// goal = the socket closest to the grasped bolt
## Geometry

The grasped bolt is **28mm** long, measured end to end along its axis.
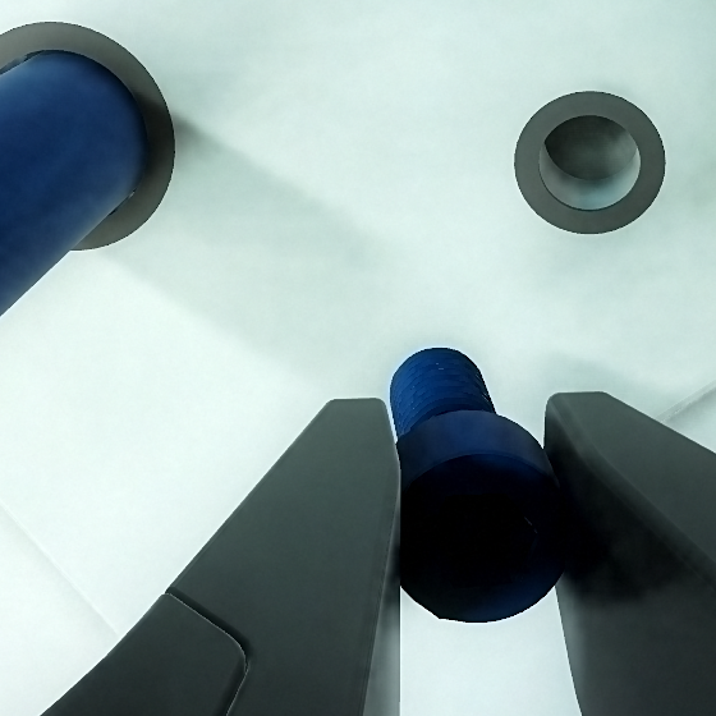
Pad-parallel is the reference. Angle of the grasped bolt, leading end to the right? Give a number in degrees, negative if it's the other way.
0
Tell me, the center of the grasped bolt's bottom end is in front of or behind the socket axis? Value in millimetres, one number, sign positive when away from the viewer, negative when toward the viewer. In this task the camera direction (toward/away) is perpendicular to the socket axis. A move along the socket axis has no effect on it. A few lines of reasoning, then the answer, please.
Leading end at (436, 389), socket at (589, 164)
Gap along the axis ≈ 13.1 mm
Pushed straight in, it lands at (452, 331)
Its miss has a component of 191.3 px away from the viewer
Scale that way ≈ 10.4 px/mm
Offset = 191.3 / 10.4 = 18.4 mm
Answer: 18.4
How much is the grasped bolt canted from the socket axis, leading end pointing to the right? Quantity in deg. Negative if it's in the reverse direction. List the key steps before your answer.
Leading end at (436, 389)
20 mm back along its center line: (464, 488)
If it were straight, that would be at (403, 503)
The difference has a component of 57.1 px to the right
At about 13.92 px/mm, that's 57.1 / 13.92 = 4.1 mm
Its rear end leans asin(4.1 / 20) = 12° that way, so its leading end points to the left
Answer: -12
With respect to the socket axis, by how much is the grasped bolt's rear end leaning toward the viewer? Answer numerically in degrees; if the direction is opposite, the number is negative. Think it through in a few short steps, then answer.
Leading end at (436, 389)
20 mm back along its center line: (464, 488)
If it were straight, that would be at (403, 503)
The difference has a component of 25.0 px toward the viewer
At about 12.22 px/mm, that's 25.0 / 12.22 = 2.0 mm
Its rear end leans asin(2.0 / 20) = 6° that way, so its leading end points away from the viewer
Answer: 6
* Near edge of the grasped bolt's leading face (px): (443, 344)
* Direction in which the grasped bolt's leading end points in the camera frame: [-0.02, -0.25, 0.97]
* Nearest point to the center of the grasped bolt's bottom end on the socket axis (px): (585, 208)
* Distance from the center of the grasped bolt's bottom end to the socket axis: 20.5 mm
